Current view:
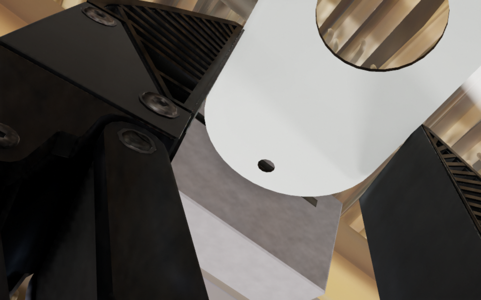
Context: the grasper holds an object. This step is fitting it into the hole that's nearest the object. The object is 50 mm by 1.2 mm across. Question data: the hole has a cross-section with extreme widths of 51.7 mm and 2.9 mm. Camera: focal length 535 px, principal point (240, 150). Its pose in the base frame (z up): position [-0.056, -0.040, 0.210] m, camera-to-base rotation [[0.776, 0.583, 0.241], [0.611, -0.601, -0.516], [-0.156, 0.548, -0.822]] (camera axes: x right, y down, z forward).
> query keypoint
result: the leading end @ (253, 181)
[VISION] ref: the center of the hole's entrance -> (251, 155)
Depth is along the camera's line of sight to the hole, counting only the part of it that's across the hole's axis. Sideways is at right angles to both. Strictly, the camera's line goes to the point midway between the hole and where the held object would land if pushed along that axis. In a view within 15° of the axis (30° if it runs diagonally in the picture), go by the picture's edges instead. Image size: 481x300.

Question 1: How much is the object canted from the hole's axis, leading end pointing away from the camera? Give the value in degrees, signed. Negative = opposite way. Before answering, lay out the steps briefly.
If it were straight, the object would be seen about 46° from end-on
It's seen about 45° from end-on
Its tail end leans 46 - 45 = 1° nearer to the camera, so its leading end points further from the camera
=> 1
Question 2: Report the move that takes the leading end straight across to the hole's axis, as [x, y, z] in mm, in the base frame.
[3.7, 6.0, -27.0]
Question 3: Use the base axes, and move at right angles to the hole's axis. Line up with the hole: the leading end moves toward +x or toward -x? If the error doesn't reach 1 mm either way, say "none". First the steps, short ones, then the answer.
Move toward the bottom of the picture ≈ -7.1 mm, along [0.92, -0.08, 0.37]
Move further from the camera ≈ 27.0 mm, along [0.38, 0.20, -0.90]
x: -7.1 × 0.92 + 27.0 × 0.38 = 3.7 mm
=> +x
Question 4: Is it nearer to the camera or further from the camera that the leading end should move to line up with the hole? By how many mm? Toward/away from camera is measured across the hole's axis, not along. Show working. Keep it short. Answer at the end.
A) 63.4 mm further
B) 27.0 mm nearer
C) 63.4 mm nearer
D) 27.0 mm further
Leading end at (253, 181), hole at (251, 155)
Gap along the axis ≈ 19.0 mm
Pushed straight in, it lands at (220, 206)
Its miss has a component of 55.7 px nearer to the camera
Scale that way ≈ 2.06 px/mm
Offset = 55.7 / 2.06 = 27.0 mm
=> D
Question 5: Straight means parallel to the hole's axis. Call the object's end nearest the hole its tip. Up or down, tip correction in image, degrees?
Up 12°
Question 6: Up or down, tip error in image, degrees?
Down 12°
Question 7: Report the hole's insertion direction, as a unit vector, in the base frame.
[0.00, -0.98, -0.22]
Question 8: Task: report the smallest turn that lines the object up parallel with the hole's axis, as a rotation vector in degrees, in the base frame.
[3, 2, -11]
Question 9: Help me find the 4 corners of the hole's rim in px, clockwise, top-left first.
(196, 111), (305, 192), (304, 198), (193, 116)
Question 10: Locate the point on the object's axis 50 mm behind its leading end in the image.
(343, 63)
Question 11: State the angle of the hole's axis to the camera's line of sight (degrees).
47°
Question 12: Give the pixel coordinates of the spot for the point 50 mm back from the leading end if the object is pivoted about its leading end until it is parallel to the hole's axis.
(375, 92)
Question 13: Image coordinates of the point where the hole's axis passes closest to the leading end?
(284, 130)
